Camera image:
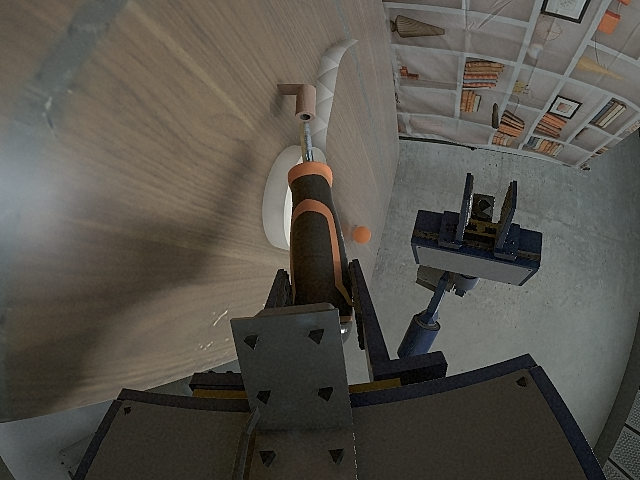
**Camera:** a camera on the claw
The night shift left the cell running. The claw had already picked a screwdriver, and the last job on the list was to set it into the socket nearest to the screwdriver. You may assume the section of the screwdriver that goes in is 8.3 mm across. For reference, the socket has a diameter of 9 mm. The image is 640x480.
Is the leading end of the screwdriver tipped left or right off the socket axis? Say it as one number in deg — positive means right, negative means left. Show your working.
Leading end at x=304, y=124
50 mm back along its center line: x=309, y=174
If it were straight, that would be at x=302, y=180
The difference has a component of 6.9 px right
At about 1.34 px/mm, that's 6.9 / 1.34 = 5.1 mm
Its tail end leans asin(5.1 / 50) = 6° that way, so its leading end points left
=> -6

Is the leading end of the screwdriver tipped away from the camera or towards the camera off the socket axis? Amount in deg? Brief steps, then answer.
Leading end at x=304, y=124
50 mm back along its center line: x=309, y=174
If it were straight, that would be at x=302, y=180
The difference has a component of 5.0 px towards the camera
At about 0.49 px/mm, that's 5.0 / 0.49 = 10.2 mm
Its tail end leans asin(10.2 / 50) = 12° that way, so its leading end points away from the camera
=> 12 degrees away

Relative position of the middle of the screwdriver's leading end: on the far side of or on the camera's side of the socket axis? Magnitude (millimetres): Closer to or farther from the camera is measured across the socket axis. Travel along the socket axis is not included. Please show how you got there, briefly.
Leading end at x=304, y=124, socket at x=305, y=117
Gap along the axis ≈ 12.2 mm
Pushed straight in, it lands at x=304, y=112
Its miss has a component of 4.2 px towards the camera
Scale that way ≈ 0.64 px/mm
Offset = 4.2 / 0.64 = 6.6 mm
=> 6.6 mm to the camera's side

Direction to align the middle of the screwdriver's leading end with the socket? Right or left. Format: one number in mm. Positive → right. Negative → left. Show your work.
Leading end at x=304, y=124, socket at x=305, y=117
Gap along the axis ≈ 12.2 mm
Pushed straight in, it lands at x=304, y=112
Its miss has a component of 0.6 px left
Scale that way ≈ 1.18 px/mm
Offset = 0.6 / 1.18 = 0.5 mm
=> 0.5
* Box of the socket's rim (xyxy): [299, 114, 310, 119]
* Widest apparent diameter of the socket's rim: 10 px
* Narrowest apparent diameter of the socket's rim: 6 px
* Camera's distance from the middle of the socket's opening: 25.5 cm
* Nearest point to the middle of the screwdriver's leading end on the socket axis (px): x=304, y=128
